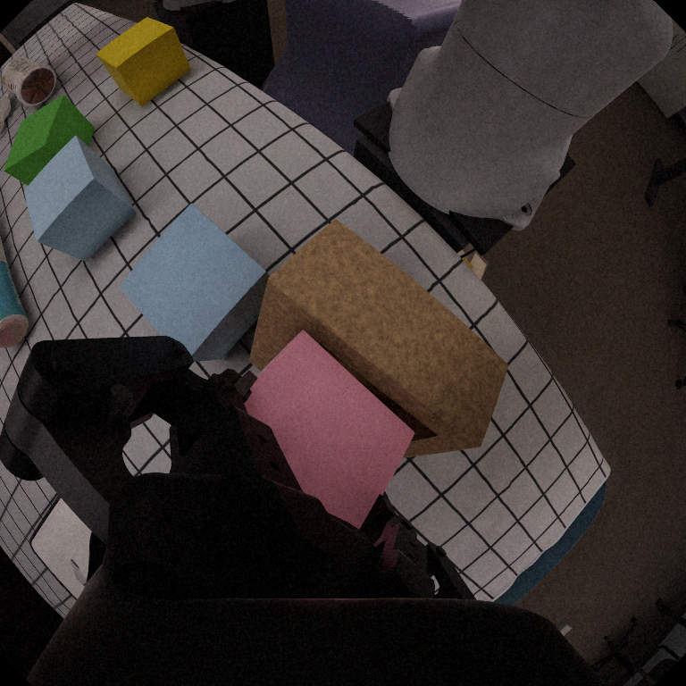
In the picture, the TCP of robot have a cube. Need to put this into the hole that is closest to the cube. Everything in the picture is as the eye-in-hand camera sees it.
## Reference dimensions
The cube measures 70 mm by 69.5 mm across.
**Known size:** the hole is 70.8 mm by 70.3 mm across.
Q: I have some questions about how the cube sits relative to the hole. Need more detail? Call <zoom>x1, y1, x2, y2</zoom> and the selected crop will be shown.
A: <zoom>220, 280, 500, 560</zoom>
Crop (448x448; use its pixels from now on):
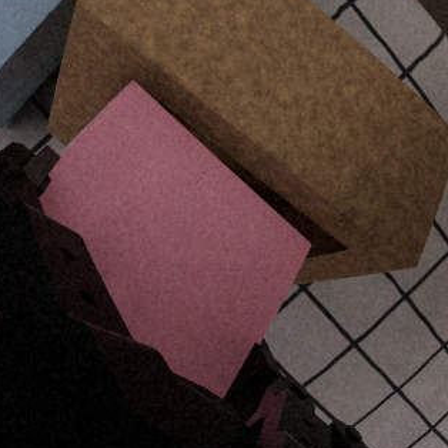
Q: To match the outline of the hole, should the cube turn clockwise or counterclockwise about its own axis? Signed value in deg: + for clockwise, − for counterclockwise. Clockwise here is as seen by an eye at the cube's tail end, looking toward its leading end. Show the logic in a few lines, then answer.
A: Across its leading end, its midline runs from x=93, y=119 to x=247, y=255
Matched to the hole, that would run from x=89, y=124 to x=254, y=253
So it's rolled about 8° clockwise
Answer: -8
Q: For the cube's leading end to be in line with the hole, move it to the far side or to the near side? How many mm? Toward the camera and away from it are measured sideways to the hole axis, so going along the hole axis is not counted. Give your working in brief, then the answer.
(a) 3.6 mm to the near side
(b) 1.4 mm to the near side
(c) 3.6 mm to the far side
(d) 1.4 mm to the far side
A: Leading end at x=172, y=191, hole at x=212, y=202
Gap along the axis ≈ 5.8 mm
Pushed straight in, it lands at x=182, y=177
Its miss has a component of 4.0 px to the near side
Scale that way ≈ 1.1 px/mm
Offset = 4.0 / 1.1 = 3.6 mm
Answer: c
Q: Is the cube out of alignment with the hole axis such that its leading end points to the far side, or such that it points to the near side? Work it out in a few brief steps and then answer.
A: If it were straight, the cube would be seen about 70° from end-on
It's seen about 65° from end-on
Its tail end leans 70 - 65 = 5° to the near side, so its leading end points to the far side
Answer: far side
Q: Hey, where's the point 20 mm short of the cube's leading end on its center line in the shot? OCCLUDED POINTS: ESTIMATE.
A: x=139, y=238
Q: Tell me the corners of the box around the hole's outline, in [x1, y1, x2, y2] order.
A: [110, 98, 349, 269]
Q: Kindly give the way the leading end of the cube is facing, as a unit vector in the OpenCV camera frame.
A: [0.50, -0.65, 0.57]
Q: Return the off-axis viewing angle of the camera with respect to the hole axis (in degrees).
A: 69°
